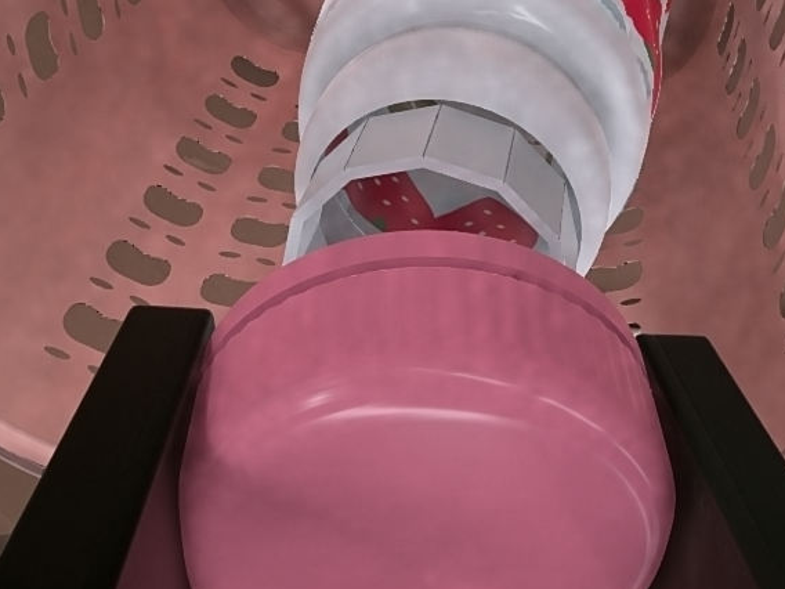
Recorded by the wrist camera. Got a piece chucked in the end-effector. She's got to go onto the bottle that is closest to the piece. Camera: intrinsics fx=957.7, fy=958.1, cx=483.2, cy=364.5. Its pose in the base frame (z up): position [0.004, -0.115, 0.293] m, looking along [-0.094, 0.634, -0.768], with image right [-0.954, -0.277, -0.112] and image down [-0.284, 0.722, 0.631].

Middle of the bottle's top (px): [425, 292]
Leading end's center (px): [425, 416]
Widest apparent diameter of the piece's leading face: 450 px
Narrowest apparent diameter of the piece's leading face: 320 px
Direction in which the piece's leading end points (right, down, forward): [-0.06, -0.67, 0.74]
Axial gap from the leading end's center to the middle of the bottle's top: 27.4 mm
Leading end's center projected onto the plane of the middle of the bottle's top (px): [464, 251]

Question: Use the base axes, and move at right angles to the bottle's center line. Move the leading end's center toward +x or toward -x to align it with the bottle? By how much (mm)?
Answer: +x, 2.8 mm

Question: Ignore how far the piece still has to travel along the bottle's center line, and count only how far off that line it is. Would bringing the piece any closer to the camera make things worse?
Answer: Yes

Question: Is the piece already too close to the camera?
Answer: Yes

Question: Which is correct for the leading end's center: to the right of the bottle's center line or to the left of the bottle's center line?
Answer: Right

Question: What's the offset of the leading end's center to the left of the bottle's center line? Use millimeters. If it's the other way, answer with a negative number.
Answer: -3.1

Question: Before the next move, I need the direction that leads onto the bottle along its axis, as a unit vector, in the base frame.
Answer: [0.00, 0.00, -1.00]

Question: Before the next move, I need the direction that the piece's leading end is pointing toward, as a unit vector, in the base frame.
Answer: [0.18, 0.01, -0.98]

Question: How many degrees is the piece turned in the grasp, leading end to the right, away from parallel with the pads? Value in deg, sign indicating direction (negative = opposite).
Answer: 0.1

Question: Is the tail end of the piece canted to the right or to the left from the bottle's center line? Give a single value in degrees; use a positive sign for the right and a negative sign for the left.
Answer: 10.4

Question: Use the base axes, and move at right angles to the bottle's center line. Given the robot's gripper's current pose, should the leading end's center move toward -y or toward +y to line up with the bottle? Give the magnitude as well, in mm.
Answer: +y, 7.0 mm
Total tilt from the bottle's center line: 10.4 deg
